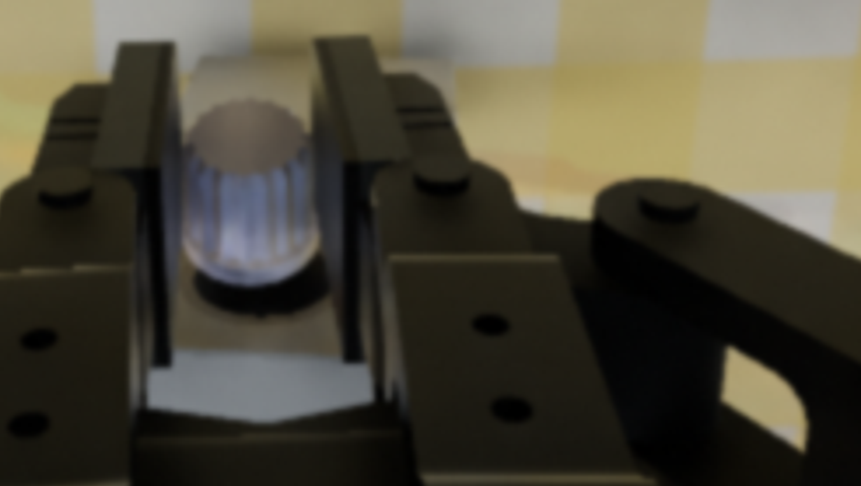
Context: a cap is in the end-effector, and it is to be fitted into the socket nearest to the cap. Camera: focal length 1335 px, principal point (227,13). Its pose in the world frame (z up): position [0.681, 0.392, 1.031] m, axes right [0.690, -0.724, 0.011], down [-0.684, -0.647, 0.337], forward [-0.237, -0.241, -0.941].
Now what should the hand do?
Tilt the cap's rear end 17° away from the camera, pivoting on its leading end. Move the cap 2 mm right. Then guide it straight in.
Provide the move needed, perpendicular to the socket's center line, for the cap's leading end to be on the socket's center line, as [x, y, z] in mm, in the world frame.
[1.1, -1.0, -0.1]
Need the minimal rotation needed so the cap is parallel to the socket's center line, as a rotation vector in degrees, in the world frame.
[-12, 12, 0]
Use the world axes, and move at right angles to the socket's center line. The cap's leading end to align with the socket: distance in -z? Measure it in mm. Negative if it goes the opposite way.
0
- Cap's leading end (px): (250,233)
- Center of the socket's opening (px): (264,277)
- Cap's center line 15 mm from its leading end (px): (247,144)
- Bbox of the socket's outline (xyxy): [193, 242, 335, 316]
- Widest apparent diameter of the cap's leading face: 137 px
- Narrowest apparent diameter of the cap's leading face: 100 px
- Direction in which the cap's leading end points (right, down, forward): [0.03, 0.80, 0.60]
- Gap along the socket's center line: 6 mm
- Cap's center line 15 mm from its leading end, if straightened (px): (246,123)
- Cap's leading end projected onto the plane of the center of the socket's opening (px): (252,278)
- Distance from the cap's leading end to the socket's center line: 2 mm
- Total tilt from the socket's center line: 17°
